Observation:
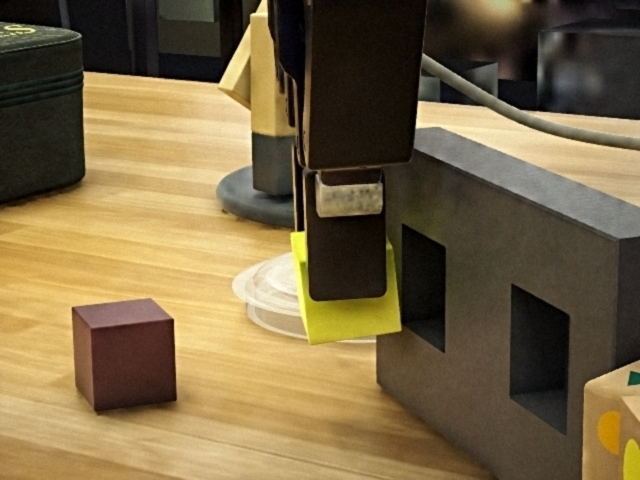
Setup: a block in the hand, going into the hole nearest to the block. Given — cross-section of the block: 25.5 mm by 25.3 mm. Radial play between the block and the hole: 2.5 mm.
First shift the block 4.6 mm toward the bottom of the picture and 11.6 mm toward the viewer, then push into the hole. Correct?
Not yet. Tilt the block's back end 2° toward the top of the picture and 16° toward the viewer, pivoting on its leading end. Turn it 5° anticlockwise, as seen from its back end. Then make that move, and push it straight in.
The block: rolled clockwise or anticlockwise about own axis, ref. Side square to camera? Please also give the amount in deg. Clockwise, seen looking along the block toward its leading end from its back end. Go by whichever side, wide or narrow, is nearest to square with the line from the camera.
Clockwise, 22°
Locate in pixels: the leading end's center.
(390, 274)
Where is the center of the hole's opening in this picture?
(422, 287)
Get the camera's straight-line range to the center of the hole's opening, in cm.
48.5 cm
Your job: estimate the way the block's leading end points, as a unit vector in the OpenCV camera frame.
[0.99, -0.15, 0.07]
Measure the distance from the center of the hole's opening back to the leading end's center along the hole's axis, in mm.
4.6 mm
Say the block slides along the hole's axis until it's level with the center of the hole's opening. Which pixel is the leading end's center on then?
(405, 272)
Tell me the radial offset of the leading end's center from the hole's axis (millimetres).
12.5 mm
